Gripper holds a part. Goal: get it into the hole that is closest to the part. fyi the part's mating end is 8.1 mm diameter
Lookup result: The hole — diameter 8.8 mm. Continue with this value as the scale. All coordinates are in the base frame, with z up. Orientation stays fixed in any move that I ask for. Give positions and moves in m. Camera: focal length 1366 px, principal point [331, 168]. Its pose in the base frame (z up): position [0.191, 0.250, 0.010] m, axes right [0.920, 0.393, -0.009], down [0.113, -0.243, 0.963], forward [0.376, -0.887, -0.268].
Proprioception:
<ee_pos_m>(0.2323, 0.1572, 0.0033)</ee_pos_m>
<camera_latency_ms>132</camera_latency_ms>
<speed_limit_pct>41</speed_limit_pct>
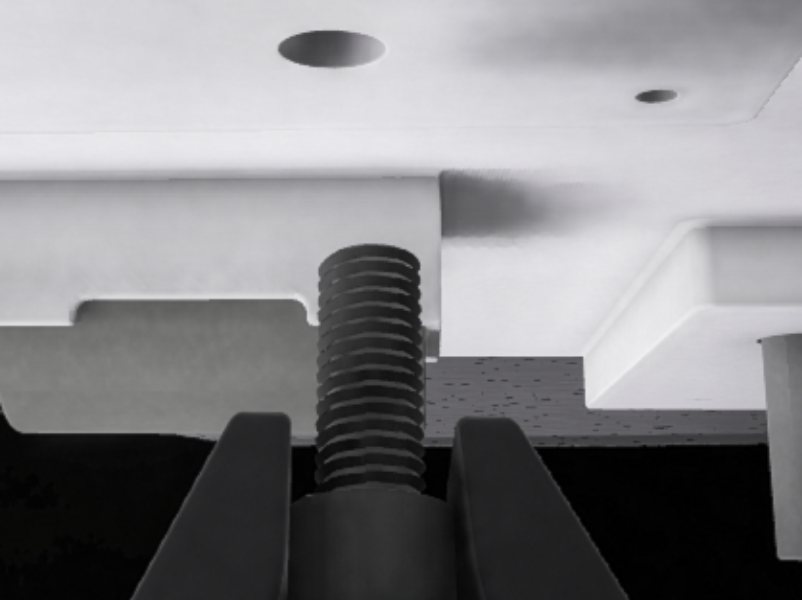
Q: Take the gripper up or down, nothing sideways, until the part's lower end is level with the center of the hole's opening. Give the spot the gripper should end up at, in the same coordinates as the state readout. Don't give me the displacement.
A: (0.2323, 0.1572, -0.0151)
